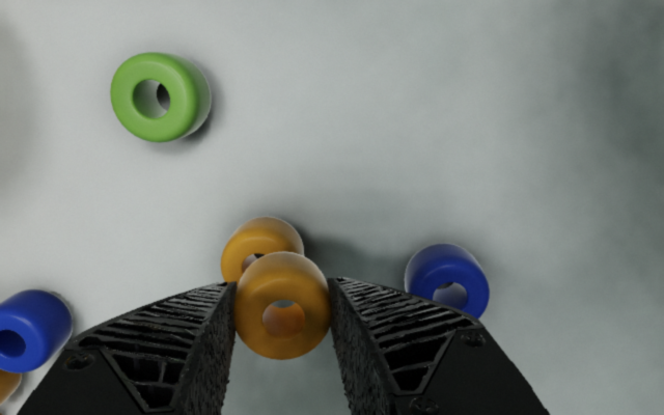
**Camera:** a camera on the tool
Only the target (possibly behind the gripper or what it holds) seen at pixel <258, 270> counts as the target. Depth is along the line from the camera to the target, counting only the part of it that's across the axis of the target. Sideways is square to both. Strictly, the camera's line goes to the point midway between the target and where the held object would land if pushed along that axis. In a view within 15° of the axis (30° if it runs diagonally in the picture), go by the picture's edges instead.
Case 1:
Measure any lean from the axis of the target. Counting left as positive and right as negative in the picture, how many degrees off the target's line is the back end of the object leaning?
-8°
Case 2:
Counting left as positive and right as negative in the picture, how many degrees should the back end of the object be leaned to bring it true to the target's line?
8°
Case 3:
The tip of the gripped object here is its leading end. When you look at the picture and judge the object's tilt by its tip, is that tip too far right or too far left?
The tip is too far left.
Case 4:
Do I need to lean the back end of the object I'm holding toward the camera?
No.
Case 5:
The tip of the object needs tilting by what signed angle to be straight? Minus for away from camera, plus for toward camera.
+5°
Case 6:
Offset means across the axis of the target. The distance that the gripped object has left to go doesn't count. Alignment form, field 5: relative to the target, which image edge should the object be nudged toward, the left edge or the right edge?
Left edge
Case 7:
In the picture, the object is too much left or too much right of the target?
Too much right
